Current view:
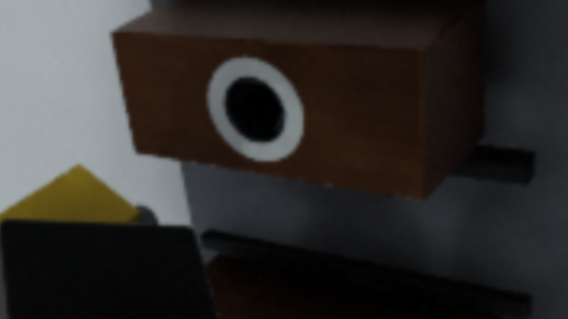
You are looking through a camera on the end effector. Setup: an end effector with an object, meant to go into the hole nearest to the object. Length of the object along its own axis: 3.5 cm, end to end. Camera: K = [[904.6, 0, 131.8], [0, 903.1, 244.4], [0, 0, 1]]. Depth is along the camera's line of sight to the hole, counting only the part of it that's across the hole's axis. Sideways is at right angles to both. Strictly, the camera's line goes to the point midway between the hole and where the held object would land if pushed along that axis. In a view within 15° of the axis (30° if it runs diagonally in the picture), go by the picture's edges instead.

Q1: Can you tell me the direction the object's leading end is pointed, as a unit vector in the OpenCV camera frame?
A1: [0.63, -0.47, 0.62]

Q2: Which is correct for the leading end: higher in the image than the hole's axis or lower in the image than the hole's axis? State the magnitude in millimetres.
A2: lower, 2.7 mm

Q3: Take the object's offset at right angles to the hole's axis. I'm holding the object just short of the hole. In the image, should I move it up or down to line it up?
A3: up

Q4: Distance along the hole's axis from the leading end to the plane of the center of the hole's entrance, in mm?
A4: 16.5 mm

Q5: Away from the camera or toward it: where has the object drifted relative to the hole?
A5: Away from it

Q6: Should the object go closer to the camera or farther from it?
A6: Closer

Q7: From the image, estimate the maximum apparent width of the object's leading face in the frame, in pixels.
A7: 42 px

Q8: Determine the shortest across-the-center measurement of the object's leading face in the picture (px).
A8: 27 px

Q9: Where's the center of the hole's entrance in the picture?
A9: (254, 110)

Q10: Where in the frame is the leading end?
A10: (146, 220)

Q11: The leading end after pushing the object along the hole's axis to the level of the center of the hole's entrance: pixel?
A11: (221, 161)

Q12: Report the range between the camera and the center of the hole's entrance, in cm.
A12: 11.6 cm

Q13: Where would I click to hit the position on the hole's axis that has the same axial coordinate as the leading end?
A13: (176, 168)
